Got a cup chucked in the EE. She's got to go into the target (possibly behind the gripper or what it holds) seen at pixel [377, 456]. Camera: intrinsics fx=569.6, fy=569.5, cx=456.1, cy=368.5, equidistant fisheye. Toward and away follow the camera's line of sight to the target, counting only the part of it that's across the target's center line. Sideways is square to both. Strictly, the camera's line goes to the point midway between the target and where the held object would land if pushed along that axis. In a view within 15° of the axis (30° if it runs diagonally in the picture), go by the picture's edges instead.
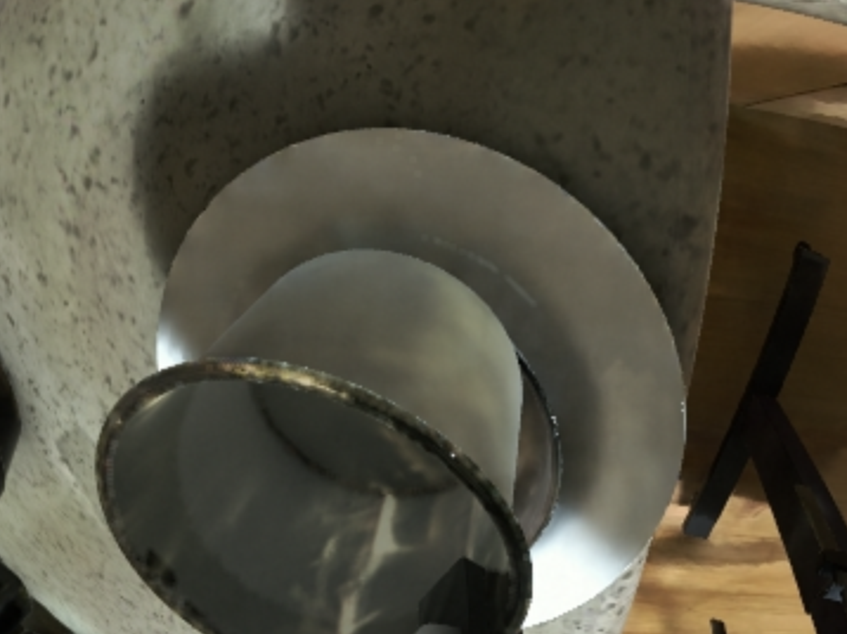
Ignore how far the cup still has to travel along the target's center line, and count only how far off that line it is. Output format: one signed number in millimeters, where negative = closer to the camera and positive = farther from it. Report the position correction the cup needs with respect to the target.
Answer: 31

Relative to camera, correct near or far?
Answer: Far

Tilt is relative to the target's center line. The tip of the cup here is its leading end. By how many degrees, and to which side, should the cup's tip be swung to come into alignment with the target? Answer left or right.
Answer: 9.1 degrees, right

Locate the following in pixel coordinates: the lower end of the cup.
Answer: [377, 385]

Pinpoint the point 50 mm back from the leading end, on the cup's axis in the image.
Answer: [330, 485]

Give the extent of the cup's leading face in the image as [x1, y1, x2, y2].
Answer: [249, 248, 520, 493]

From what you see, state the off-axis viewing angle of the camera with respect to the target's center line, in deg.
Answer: 38.5 degrees

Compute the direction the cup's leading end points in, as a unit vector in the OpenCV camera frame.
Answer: [0.12, -0.48, 0.87]

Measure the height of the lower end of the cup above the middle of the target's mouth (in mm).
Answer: 10 mm

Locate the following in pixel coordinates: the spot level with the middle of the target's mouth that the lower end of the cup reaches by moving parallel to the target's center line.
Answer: [388, 374]

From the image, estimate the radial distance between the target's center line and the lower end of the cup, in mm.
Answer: 34 mm
